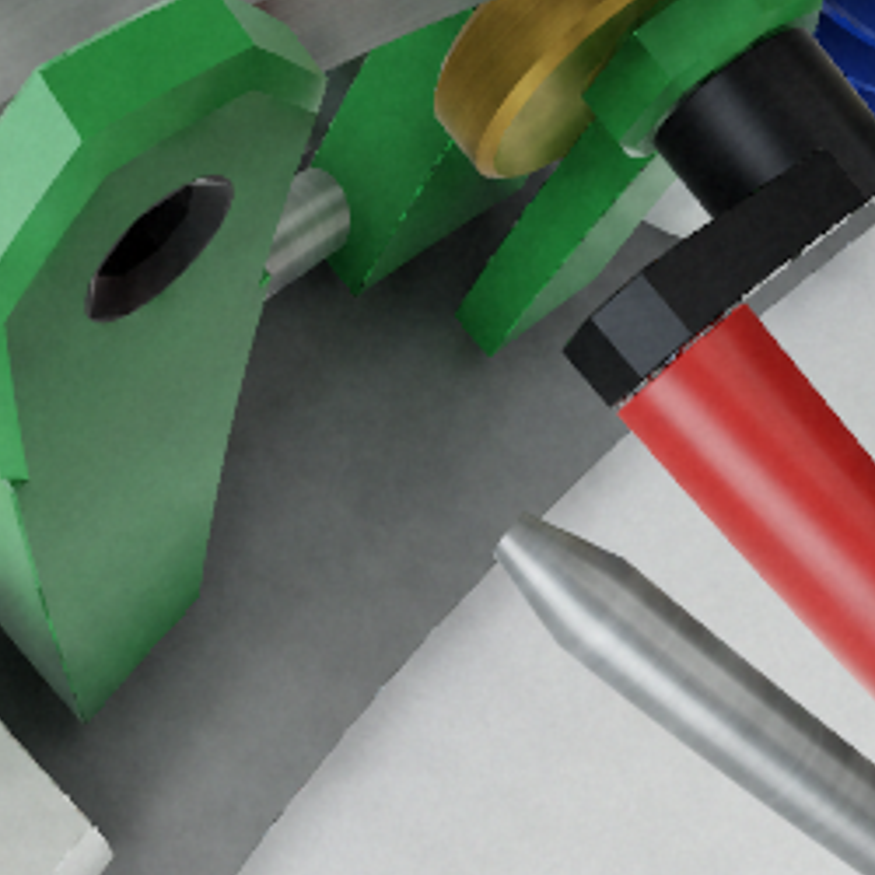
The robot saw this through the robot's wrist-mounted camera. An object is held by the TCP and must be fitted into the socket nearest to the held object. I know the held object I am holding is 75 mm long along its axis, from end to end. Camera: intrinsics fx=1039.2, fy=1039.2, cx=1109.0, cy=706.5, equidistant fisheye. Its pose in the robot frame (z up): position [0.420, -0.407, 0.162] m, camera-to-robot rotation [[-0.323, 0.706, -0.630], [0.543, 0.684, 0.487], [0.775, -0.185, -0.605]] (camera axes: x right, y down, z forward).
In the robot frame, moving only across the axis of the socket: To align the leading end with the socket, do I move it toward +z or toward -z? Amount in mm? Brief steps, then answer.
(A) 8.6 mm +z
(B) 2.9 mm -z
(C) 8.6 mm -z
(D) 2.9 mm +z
Move toward the bottom of the picture ≈ 4.9 mm, along [0.91, 0.00, -0.42]
Move away from the viewer ≈ 0.9 mm, along [-0.42, 0.00, -0.91]
z: 4.9 × -0.42 + 0.9 × -0.91 = -2.9 mm
Answer: B
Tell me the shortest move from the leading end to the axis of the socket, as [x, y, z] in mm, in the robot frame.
[4.1, 0.0, -2.8]
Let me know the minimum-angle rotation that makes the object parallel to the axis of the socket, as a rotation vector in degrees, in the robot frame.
[-4, 0, -6]
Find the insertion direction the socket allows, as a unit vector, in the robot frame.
[0.00, -1.00, 0.00]
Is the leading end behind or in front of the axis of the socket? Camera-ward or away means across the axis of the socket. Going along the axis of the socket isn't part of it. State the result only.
in front
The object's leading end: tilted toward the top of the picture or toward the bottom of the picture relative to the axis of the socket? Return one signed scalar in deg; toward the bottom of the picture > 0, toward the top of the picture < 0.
+7
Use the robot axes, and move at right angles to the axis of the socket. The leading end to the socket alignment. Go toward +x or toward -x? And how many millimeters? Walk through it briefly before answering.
Move toward the bottom of the picture ≈ 4.9 mm, along [0.91, 0.00, -0.42]
Move away from the viewer ≈ 0.9 mm, along [-0.42, 0.00, -0.91]
x: 4.9 × 0.91 + 0.9 × -0.42 = 4.1 mm
Answer: +x, 4.1 mm
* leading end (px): (508, 531)
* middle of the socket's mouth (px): (159, 249)
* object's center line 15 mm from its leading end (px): (712, 700)
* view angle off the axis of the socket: 66 deg
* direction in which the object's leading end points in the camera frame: [-0.63, -0.59, -0.50]
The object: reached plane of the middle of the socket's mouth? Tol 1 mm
no
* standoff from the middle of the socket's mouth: 26.5 mm
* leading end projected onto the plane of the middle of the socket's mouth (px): (224, 181)
